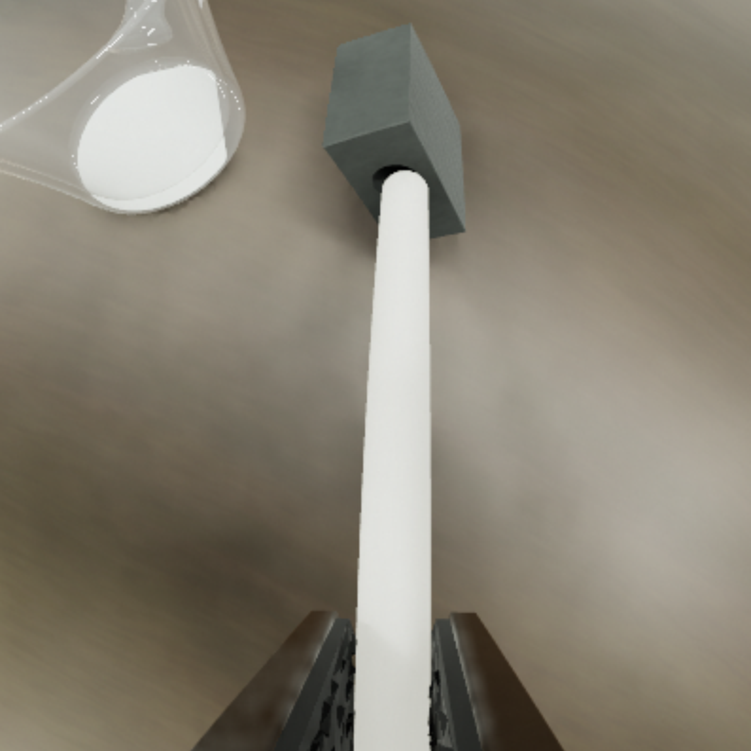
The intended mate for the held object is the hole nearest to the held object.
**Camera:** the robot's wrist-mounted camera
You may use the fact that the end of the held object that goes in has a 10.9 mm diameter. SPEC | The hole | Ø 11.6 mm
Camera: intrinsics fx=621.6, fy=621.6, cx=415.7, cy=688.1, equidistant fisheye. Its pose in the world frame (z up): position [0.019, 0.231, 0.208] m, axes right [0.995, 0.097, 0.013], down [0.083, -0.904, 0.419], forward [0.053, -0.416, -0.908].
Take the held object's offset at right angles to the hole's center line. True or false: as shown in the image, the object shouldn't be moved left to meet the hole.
False

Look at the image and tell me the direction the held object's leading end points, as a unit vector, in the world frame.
[-0.06, 0.82, -0.57]

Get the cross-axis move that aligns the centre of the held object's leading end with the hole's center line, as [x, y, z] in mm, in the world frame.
[-2.3, -0.4, -0.4]

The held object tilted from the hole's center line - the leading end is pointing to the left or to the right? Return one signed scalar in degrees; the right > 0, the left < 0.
0.7

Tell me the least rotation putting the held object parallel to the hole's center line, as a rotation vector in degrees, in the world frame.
[9, 1, 0]

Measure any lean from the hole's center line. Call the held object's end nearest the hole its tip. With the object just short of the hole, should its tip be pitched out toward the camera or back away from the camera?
Out toward the camera

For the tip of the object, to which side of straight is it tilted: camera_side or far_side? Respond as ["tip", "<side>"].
["tip", "far_side"]

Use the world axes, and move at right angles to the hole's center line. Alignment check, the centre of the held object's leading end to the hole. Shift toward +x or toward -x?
-x

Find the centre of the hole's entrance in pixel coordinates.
(395, 181)

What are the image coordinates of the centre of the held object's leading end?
(405, 183)

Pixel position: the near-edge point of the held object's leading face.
(405, 168)

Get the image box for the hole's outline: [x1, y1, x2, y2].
[371, 164, 419, 196]

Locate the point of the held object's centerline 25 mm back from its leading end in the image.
(403, 242)

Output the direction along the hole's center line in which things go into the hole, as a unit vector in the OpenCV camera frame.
[0.00, -1.00, 0.01]

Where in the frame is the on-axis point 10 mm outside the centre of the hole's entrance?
(394, 207)

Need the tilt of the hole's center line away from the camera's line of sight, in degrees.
42.7°

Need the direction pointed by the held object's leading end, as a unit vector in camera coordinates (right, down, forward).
[0.01, -0.99, 0.17]

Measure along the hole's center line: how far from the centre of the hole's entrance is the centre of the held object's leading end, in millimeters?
1.5 mm

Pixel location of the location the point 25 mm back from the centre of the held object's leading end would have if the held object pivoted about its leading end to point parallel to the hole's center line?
(404, 255)

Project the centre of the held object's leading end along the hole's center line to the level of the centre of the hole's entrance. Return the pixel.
(405, 179)

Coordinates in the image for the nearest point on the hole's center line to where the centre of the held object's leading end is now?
(395, 184)

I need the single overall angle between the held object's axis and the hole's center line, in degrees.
9.2°
